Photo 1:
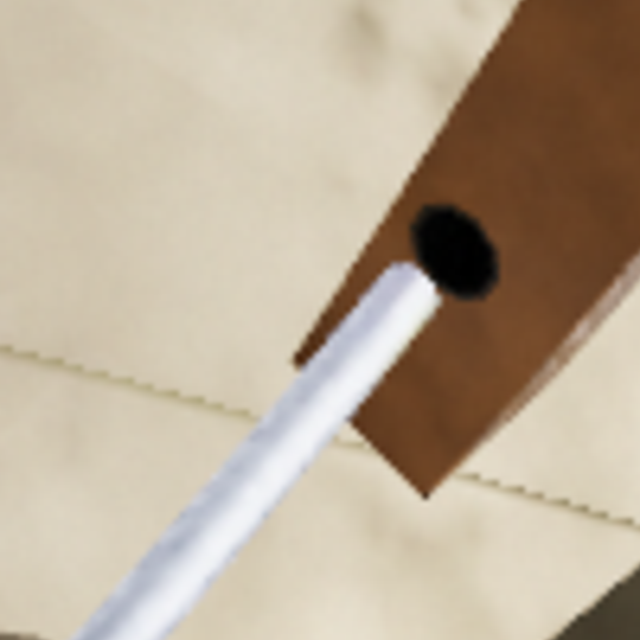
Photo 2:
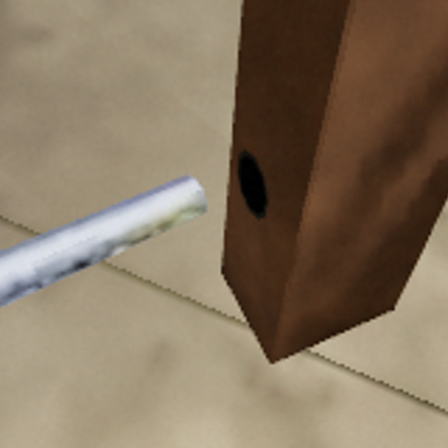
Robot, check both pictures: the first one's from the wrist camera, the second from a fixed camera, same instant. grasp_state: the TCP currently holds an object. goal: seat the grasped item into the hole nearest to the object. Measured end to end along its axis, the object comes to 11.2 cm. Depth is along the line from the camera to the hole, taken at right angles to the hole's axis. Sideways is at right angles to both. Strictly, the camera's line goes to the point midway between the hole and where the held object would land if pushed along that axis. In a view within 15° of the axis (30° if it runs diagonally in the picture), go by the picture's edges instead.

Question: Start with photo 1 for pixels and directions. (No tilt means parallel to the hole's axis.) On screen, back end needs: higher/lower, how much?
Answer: Higher, 10°

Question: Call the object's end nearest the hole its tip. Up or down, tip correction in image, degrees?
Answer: Down 10°

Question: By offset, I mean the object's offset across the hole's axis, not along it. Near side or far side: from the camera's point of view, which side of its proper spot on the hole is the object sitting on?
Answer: Near side
